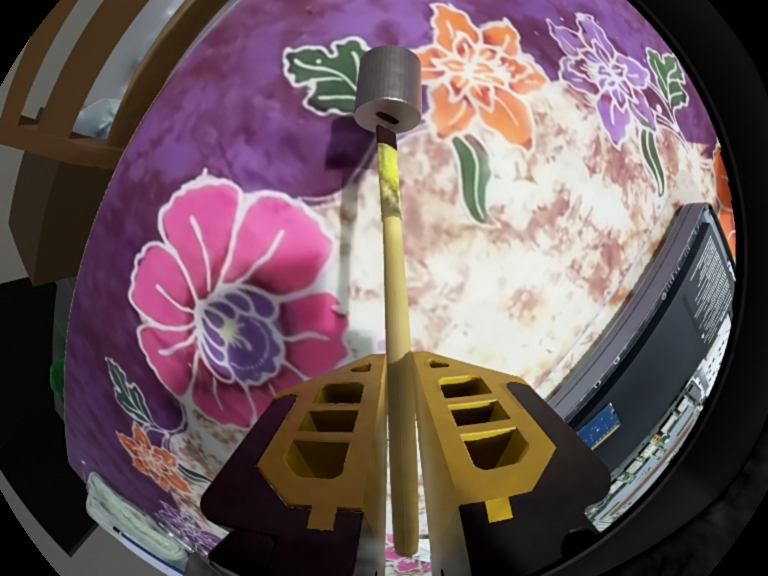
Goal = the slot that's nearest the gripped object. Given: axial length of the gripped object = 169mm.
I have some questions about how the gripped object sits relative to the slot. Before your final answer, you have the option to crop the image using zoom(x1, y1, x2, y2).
zoom(330, 100, 450, 220)
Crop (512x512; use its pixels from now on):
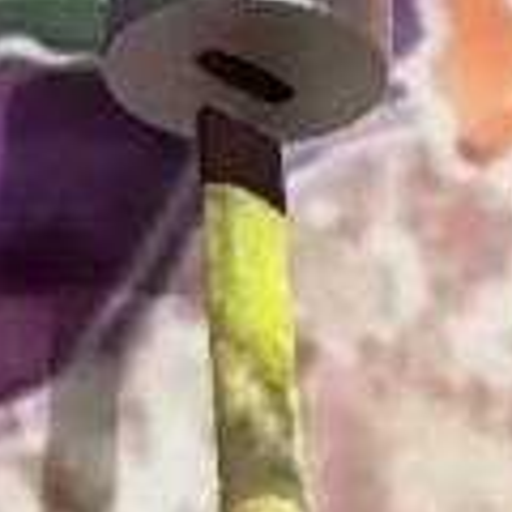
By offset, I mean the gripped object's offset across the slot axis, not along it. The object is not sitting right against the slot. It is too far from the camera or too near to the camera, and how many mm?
Too far from the camera, by 5.9 mm.
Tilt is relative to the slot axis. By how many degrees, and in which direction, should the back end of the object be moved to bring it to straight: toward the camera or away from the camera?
8°, away from the camera
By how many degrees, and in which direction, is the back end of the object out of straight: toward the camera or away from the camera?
8°, toward the camera
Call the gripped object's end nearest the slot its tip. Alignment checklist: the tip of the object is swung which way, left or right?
left
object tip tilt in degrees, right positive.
-5
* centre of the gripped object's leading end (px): (237, 123)
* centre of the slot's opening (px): (245, 77)
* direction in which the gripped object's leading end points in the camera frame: [-0.05, -0.99, 0.16]
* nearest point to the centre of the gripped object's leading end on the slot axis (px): (244, 91)
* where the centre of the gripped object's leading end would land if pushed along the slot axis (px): (238, 109)
